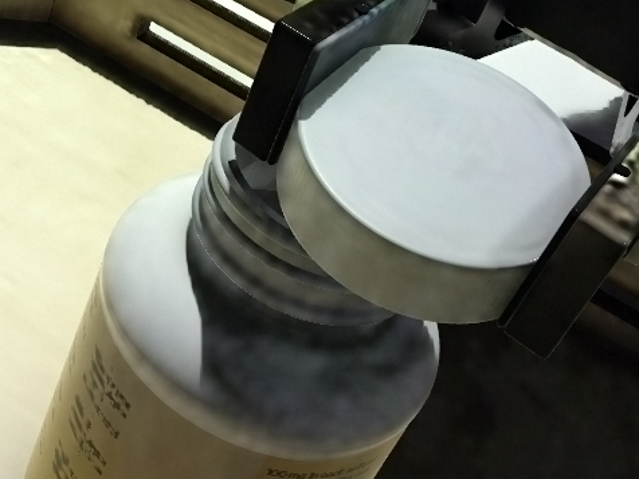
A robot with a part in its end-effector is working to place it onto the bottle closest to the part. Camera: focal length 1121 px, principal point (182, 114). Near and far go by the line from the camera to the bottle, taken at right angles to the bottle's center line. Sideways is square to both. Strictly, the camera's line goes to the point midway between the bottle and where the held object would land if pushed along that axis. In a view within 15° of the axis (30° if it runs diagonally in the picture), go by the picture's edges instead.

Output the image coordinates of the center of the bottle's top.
(334, 174)
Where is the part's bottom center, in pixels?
(417, 202)
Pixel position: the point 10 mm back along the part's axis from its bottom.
(441, 153)
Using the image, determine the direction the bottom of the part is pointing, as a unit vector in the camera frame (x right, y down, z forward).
[-0.17, 0.69, 0.70]
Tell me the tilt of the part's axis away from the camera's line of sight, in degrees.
45°
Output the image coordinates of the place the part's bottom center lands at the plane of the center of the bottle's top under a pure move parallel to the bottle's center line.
(400, 232)
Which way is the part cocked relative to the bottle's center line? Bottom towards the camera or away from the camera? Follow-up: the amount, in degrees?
Away, 11°
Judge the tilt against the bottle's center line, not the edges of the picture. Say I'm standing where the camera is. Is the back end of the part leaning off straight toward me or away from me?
Toward
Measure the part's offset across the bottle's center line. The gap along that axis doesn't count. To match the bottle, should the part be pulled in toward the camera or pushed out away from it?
Pushed out
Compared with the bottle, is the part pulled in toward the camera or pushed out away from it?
Pulled in
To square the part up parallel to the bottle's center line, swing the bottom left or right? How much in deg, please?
Left, 3°
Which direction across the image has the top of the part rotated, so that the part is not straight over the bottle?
Left
